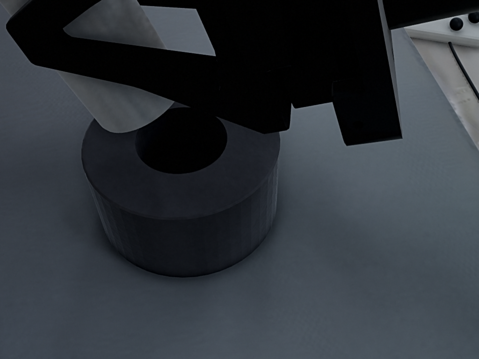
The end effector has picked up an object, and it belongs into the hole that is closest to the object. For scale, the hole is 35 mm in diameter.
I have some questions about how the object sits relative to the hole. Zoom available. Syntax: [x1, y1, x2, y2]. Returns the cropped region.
[50, 0, 300, 250]
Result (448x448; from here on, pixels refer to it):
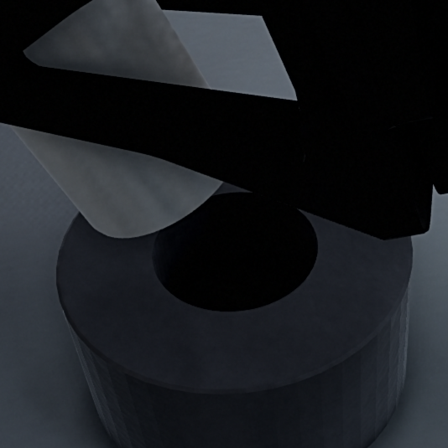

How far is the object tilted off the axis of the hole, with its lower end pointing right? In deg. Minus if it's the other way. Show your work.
Lower end at (164, 177)
30 mm back along its center line: (77, 56)
If it were straight, that would be at (139, 49)
The difference has a component of 64.2 px left
At about 5.76 px/mm, that's 64.2 / 5.76 = 11.1 mm
Its back end leans asin(11.1 / 30) = 22° that way, so its lower end points right
Final answer: 22

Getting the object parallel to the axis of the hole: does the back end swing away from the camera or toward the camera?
Toward

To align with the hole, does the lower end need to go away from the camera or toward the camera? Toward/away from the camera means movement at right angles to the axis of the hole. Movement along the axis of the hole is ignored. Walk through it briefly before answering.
Lower end at (164, 177), hole at (235, 248)
Gap along the axis ≈ 19.2 mm
Pushed straight in, it lands at (178, 245)
Its miss has a component of 11.3 px away from the camera
Scale that way ≈ 3.36 px/mm
Offset = 11.3 / 3.36 = 3.4 mm
Final answer: Toward

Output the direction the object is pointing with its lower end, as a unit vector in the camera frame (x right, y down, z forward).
[0.40, 0.63, 0.67]

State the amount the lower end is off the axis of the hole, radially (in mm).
12.2 mm
